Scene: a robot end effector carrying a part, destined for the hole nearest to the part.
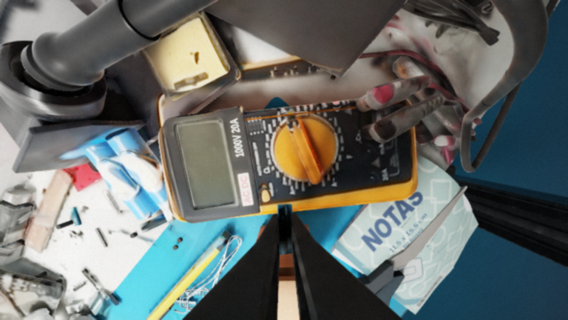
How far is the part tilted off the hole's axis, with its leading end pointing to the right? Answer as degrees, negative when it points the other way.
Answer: -0.5

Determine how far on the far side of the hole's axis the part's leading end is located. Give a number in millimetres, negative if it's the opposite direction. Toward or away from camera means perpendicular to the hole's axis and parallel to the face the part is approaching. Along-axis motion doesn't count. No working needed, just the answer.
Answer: 1.8

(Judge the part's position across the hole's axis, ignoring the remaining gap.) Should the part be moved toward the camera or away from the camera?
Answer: toward the camera
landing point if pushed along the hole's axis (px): (287, 269)
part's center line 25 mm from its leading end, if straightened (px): (284, 213)
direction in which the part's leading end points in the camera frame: [0.04, 0.99, -0.12]
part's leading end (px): (286, 253)

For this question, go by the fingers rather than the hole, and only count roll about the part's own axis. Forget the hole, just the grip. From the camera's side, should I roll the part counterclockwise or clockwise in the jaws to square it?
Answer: clockwise

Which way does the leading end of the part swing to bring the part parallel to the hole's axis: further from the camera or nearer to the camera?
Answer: further
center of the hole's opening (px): (284, 271)

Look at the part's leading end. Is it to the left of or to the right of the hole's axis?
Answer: right

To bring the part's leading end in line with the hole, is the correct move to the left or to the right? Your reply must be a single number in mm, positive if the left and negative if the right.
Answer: 1.7

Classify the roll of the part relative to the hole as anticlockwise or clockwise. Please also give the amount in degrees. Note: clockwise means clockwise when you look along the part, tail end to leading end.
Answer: anticlockwise, 15.2°

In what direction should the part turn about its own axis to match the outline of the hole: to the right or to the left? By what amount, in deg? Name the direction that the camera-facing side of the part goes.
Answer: left, 15.2°
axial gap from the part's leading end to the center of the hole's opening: 10.3 mm
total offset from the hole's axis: 2.5 mm
